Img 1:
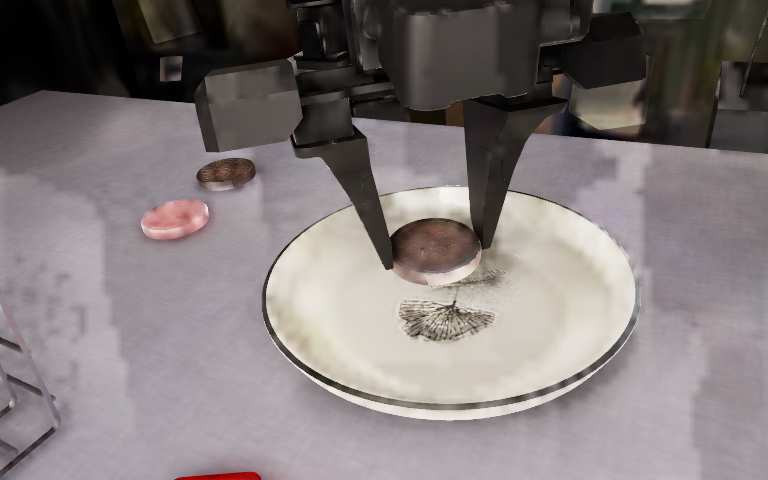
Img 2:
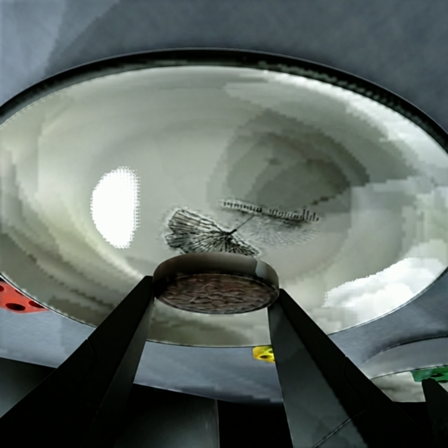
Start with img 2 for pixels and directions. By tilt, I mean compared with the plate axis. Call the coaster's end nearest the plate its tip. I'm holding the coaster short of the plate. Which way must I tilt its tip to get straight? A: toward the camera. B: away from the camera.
B
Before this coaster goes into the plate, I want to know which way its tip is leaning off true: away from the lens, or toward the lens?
Toward the lens
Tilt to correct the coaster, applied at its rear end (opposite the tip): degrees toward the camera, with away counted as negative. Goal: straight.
5°
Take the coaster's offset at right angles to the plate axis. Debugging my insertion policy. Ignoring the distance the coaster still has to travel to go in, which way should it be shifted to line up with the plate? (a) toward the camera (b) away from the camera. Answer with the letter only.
b
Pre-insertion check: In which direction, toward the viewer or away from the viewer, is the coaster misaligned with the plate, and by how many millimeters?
Toward the viewer, 9.5 mm
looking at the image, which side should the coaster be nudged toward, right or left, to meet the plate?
right
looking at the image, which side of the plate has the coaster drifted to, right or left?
left
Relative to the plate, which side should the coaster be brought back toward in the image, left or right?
Right
